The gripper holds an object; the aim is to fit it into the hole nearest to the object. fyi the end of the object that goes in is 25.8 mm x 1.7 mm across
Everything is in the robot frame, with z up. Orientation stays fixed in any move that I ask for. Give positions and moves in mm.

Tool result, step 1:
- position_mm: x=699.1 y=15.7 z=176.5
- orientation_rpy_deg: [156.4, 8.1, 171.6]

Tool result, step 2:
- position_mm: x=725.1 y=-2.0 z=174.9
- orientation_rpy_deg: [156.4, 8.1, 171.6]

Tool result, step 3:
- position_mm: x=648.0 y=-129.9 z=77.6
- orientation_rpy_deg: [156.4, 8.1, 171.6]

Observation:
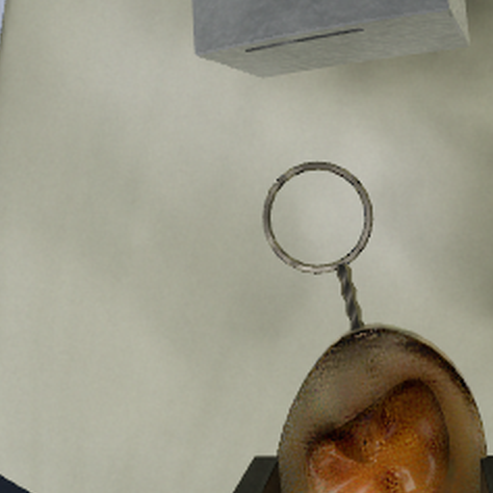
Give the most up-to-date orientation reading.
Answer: [156.4, 8.1, 171.6]
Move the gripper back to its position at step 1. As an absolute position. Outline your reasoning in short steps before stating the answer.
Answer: Now at x=648.0 y=-129.9 z=77.6
Move by x=51.1 y=145.6 z=98.9
x: 648.0 + 51.1 = 699.1
y: -129.9 + 145.6 = 15.7
z: 77.6 + 98.9 = 176.5
Final answer: x=699.1 y=15.7 z=176.5
